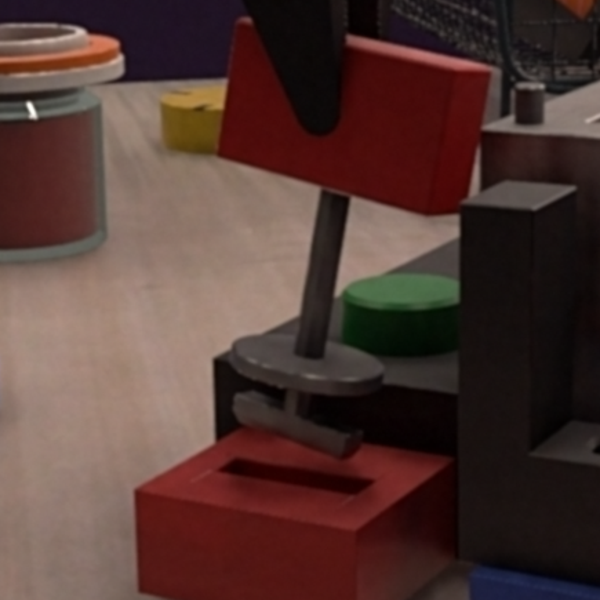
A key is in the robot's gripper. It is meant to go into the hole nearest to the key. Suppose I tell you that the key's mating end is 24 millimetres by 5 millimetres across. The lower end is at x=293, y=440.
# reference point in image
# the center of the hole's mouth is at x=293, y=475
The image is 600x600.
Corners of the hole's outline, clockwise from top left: x=213, y=470, x=236, y=456, x=374, y=480, x=353, y=494
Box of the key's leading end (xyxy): [232, 418, 357, 463]
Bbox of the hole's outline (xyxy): [213, 456, 374, 494]
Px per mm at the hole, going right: 5.9
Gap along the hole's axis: 6.2 mm
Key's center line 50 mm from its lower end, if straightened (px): x=288, y=148
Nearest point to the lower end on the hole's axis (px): x=292, y=440
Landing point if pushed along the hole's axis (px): x=294, y=475

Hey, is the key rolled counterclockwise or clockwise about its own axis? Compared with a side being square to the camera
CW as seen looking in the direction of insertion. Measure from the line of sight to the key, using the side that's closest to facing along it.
Clockwise

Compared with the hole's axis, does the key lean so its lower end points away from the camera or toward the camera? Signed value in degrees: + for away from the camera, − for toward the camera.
-2

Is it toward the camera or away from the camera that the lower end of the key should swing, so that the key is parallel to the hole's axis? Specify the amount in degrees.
Away, 2°

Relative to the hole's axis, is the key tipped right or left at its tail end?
Right

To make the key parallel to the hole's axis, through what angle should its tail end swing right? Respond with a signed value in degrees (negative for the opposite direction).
-10

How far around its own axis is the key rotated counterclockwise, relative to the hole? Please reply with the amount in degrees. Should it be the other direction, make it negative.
-8

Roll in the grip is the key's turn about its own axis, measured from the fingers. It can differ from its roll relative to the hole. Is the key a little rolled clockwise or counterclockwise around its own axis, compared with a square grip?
Clockwise
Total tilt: 10°
